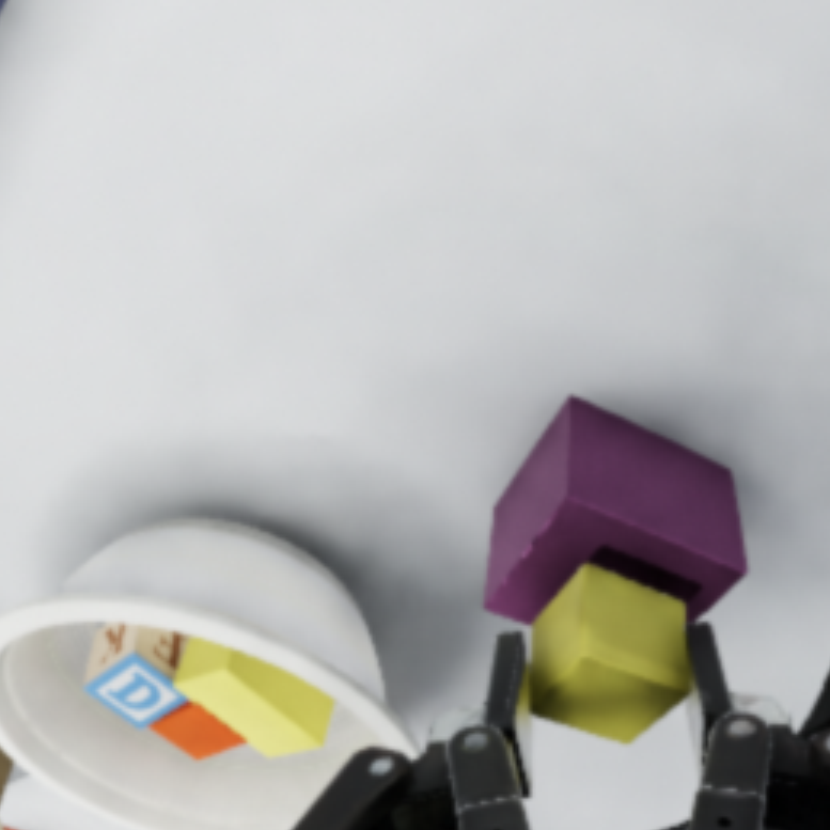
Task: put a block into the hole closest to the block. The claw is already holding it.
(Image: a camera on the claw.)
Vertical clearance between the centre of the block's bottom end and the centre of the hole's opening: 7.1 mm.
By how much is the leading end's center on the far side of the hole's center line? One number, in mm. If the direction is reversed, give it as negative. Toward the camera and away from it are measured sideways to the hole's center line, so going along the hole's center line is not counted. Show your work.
Leading end at [607, 611], hole at [624, 598]
Gap along the axis ≈ 7.1 mm
Pushed straight in, it lands at [607, 589]
Its miss has a component of 9.1 px toward the camera
Scale that way ≈ 2.55 px/mm
Offset = 9.1 / 2.55 = 3.6 mm
=> -3.6
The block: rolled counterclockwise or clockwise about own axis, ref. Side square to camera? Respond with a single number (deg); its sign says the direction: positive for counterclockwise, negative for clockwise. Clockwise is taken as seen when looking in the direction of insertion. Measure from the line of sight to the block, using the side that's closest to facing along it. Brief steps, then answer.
Across its leading end, its midline runs from [556, 591] to [656, 630]
Square to the camera, that would run from [549, 611] to [665, 611]
So it's rolled about 31° clockwise
=> -31
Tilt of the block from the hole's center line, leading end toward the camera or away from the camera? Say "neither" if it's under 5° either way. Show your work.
If it were straight, the block would be seen about 50° from end-on
It's seen about 51° from end-on
Its back end leans 51 - 50 = 1° away from the camera, so its leading end points toward the camera
=> neither
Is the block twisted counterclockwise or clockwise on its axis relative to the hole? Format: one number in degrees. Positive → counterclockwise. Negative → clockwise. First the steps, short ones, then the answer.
Across its leading end, its midline runs from [556, 591] to [656, 630]
Matched to the hole, that would run from [556, 592] to [656, 629]
So it's rolled about 1° clockwise
=> -1
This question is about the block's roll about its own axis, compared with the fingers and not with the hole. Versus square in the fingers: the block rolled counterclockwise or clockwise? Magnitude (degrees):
Clockwise, 34°
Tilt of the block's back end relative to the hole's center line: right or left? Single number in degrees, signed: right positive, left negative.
-1
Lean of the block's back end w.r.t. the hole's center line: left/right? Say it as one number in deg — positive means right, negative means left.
-1
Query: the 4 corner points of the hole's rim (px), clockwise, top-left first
[601, 543], [705, 586], [643, 646], [545, 611]
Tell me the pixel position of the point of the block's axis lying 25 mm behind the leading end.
[607, 695]
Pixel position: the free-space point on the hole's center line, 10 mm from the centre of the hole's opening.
[624, 629]
